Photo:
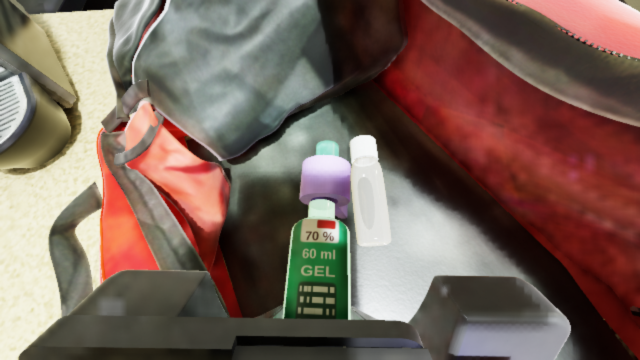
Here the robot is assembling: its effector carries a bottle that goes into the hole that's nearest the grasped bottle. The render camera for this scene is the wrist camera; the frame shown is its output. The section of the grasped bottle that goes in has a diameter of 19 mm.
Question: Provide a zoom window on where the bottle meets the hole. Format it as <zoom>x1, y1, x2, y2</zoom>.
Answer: <zoom>230, 160, 380, 310</zoom>
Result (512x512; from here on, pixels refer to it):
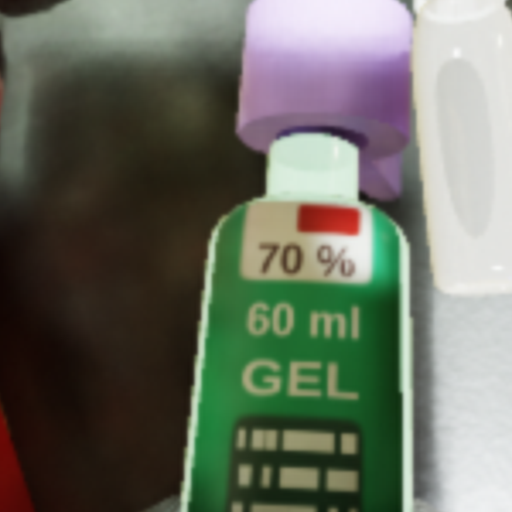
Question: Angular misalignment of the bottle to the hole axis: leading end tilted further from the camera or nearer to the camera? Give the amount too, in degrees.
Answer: further, 9°
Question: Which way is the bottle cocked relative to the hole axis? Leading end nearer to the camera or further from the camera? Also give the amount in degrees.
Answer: further, 9°
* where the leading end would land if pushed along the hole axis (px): (314, 144)
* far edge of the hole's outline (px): (322, 153)
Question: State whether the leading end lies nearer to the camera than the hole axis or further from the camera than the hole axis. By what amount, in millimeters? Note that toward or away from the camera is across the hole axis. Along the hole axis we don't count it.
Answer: Can't tell exactly from this view: probably between 3.0 mm nearer and 8.0 mm further. A closer look or another angle would help.
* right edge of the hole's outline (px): (369, 142)
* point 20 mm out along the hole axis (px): (318, 235)
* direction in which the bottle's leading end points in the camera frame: [0.05, -0.86, 0.51]
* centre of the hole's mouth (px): (322, 140)
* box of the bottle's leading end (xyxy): [269, 133, 358, 171]
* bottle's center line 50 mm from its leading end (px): (302, 402)
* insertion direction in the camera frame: [0.06, -0.93, 0.37]
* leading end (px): (313, 153)
